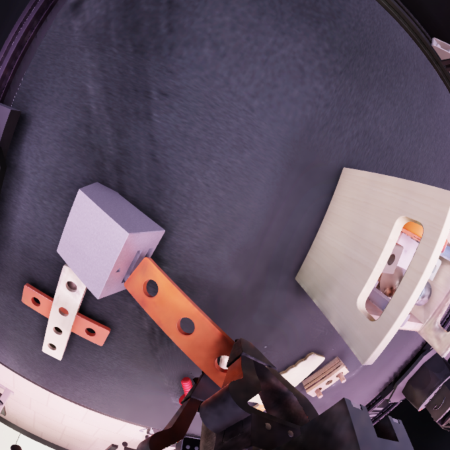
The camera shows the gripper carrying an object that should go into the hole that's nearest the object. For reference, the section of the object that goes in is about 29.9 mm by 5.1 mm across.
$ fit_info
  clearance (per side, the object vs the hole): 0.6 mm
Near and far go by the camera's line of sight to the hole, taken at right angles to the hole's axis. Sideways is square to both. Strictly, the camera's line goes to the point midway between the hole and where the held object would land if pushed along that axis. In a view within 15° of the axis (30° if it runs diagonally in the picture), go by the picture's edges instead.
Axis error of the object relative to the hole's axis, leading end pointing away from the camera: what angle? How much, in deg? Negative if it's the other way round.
0

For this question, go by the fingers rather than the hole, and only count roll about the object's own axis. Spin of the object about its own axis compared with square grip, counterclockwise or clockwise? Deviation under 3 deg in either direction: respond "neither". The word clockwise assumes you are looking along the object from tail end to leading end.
Clockwise

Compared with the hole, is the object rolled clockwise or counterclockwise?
Clockwise

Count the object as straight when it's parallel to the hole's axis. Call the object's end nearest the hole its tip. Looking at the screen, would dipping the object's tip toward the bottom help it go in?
Yes
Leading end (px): (135, 270)
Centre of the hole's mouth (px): (131, 267)
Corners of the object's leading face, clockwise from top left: (145, 255), (149, 256), (127, 284), (123, 284)
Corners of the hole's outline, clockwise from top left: (137, 250), (142, 249), (126, 281), (120, 283)
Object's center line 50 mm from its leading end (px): (182, 321)
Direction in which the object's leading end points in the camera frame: [-0.69, -0.63, 0.36]
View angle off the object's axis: 67 deg
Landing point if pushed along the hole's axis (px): (131, 266)
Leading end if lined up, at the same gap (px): (135, 270)
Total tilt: 6 deg
